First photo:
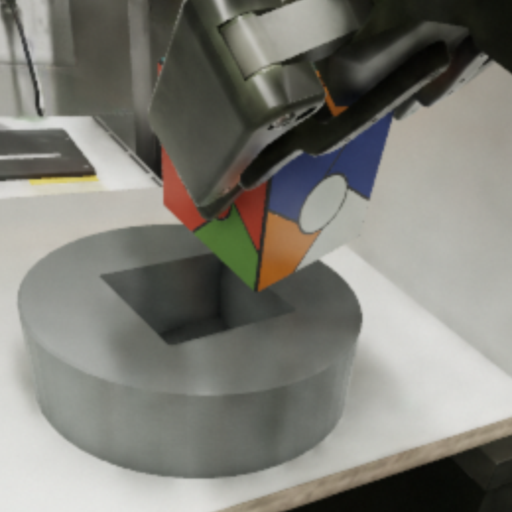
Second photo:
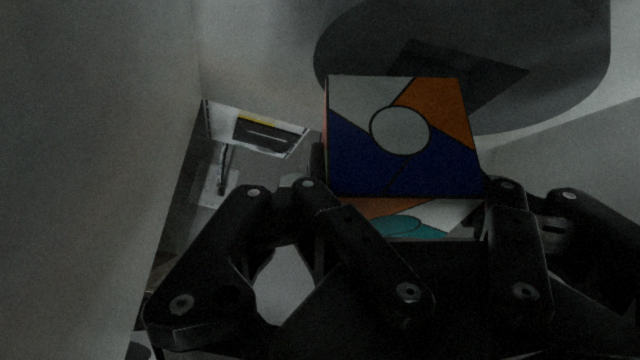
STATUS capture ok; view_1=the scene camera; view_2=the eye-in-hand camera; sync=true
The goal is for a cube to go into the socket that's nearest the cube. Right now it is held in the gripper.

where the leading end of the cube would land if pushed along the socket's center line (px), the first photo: [258, 280]
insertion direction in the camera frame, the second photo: [0.19, -0.95, 0.23]
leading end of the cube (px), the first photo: [263, 221]
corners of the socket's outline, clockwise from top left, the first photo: [98, 275], [220, 251], [298, 310], [169, 346]
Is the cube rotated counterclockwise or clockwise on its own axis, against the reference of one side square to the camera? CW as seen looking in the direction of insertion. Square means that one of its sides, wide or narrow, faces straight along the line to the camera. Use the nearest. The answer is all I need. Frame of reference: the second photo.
clockwise
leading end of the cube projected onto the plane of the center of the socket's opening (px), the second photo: [387, 71]
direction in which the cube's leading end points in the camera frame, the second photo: [0.00, -0.89, 0.46]
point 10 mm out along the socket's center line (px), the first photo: [198, 270]
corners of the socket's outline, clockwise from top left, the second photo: [409, 37], [533, 70], [463, 119], [371, 97]
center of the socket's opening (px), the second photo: [440, 85]
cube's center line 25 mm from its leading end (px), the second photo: [384, 159]
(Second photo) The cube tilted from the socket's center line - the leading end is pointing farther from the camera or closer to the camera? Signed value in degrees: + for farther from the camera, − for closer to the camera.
12
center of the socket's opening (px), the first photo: [198, 293]
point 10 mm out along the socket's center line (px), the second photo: [438, 102]
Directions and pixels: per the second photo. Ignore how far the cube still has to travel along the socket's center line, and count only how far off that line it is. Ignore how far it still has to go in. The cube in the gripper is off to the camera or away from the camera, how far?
To the camera, 10 mm.
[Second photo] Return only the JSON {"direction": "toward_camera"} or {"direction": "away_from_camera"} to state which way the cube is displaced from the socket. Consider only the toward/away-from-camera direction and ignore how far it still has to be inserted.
{"direction": "toward_camera"}
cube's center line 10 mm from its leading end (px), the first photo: [265, 201]
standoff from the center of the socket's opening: 26 mm
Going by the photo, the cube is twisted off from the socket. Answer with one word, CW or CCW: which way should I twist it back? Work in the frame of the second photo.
CW
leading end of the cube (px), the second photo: [380, 116]
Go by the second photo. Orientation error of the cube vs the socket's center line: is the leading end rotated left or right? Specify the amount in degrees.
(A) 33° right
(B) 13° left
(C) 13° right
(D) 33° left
B
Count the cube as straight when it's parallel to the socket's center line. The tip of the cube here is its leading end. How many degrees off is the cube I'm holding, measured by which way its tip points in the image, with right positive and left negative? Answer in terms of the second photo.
-13°
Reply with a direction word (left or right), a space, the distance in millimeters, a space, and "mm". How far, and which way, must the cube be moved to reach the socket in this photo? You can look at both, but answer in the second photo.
right 28 mm
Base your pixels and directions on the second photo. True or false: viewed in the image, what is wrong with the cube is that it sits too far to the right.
False
